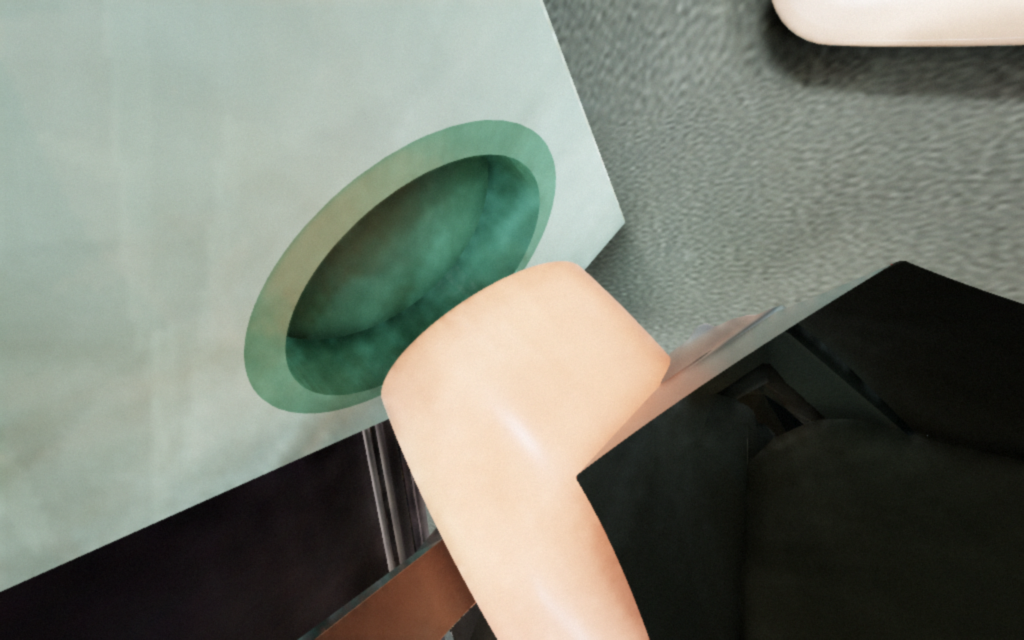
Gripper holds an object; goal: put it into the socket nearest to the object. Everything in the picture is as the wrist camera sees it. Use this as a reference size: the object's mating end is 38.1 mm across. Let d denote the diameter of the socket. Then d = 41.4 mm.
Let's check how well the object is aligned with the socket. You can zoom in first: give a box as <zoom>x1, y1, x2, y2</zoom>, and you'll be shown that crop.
<zoom>90, 70, 660, 640</zoom>
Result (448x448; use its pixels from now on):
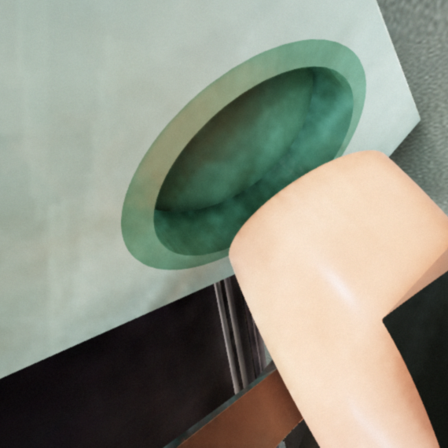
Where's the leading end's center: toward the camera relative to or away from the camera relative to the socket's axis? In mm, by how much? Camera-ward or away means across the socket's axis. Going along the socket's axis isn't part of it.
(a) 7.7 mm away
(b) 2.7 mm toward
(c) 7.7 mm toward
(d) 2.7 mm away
a
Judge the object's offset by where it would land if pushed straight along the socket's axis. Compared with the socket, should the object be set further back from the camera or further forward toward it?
Further forward
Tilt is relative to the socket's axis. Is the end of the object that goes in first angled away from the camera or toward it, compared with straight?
away
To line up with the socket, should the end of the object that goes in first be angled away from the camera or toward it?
toward
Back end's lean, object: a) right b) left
b
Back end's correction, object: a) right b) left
a
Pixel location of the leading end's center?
(314, 211)
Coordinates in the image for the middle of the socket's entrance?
(274, 174)
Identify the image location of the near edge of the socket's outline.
(214, 115)
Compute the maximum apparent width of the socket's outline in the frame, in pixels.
247 px
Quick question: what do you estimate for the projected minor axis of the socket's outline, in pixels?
120 px
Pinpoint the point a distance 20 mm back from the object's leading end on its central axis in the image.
(373, 299)
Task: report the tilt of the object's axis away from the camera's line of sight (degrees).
72°
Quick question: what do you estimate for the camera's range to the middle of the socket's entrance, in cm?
5.1 cm
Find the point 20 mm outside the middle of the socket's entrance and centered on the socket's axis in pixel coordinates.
(352, 253)
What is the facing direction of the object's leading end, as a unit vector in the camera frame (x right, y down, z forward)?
[-0.56, -0.77, 0.31]
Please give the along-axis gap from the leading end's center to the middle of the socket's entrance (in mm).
8.2 mm
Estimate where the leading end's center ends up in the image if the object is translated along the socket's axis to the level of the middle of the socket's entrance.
(287, 185)
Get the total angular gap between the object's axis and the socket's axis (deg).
10°
